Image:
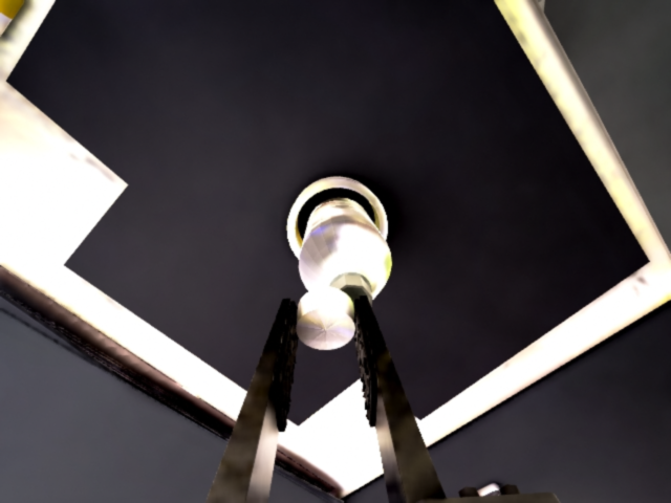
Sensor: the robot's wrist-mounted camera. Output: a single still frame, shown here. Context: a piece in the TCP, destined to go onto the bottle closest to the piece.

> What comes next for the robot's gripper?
Swing the piece's back end 12° closer to the camera, pivoting on its leading end. Move the piece 14.1 mm right and 3.1 mm farther from the camera. Then guide it straight on.

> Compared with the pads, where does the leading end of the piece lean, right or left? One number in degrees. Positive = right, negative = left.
1
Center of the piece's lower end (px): (325, 306)
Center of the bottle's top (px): (352, 303)
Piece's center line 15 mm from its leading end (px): (325, 327)
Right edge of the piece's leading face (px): (352, 304)
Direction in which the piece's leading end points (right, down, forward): [-0.02, -0.52, 0.85]
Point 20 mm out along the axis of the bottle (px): (355, 324)
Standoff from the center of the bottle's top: 6.0 mm
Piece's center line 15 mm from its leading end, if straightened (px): (325, 322)
